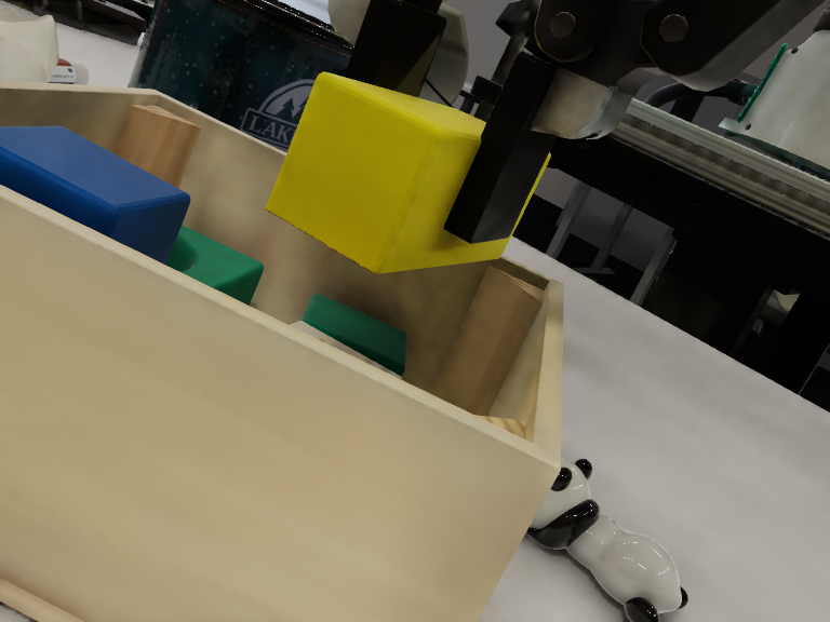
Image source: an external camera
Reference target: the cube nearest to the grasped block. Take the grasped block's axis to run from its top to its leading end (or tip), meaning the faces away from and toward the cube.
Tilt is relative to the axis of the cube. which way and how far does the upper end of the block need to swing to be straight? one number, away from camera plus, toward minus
+2°
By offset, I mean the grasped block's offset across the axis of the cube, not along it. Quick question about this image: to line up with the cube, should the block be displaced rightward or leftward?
It should be displaced leftward.
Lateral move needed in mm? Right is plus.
-2.7 mm
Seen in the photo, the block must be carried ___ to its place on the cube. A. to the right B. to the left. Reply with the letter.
B
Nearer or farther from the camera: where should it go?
nearer
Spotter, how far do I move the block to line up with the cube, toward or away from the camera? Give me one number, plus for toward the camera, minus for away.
+2.5 mm
